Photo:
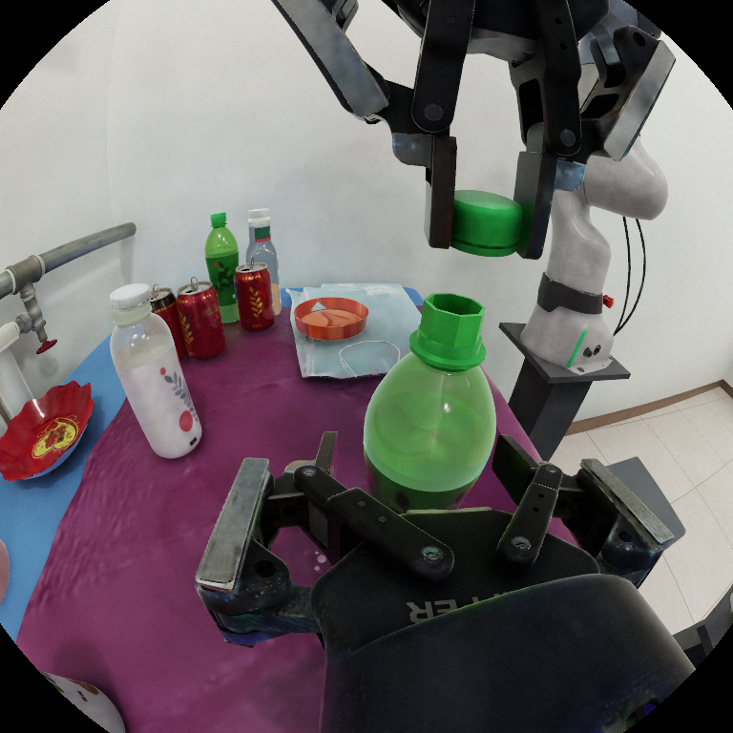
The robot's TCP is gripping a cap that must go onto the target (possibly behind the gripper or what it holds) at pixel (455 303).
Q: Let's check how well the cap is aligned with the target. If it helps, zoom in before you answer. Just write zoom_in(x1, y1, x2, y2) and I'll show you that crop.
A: zoom_in(410, 160, 590, 340)
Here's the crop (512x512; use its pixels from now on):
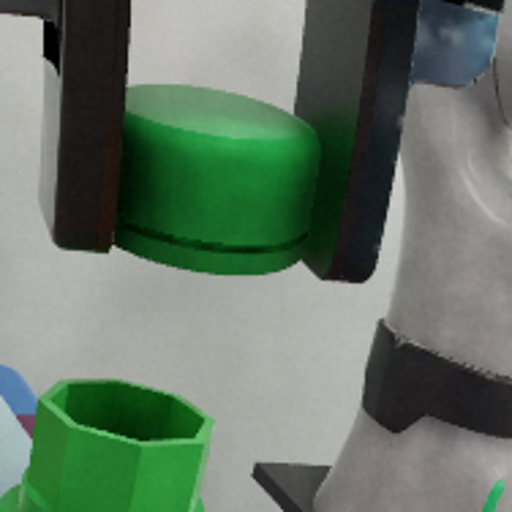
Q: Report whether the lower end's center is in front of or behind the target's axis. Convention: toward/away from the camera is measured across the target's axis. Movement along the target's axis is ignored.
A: behind
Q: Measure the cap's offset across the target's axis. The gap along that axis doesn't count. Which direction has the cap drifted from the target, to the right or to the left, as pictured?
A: It has drifted to the right.
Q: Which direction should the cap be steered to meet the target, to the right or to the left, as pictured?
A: It should be steered to the left.
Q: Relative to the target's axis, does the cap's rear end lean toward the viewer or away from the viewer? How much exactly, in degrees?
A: toward, 14 degrees
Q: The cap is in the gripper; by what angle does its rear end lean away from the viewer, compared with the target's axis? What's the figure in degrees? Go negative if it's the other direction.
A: -14
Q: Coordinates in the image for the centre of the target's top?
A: (128, 409)
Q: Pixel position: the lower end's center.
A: (194, 225)
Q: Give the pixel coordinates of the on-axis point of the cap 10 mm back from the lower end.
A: (204, 156)
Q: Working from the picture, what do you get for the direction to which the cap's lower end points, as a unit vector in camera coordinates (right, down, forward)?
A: [0.06, 0.68, 0.73]
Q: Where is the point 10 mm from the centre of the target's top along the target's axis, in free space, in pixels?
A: (140, 338)
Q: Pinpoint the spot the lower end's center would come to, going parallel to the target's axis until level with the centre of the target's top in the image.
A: (166, 396)
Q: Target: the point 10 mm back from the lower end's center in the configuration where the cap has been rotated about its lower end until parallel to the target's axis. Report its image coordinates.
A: (205, 152)
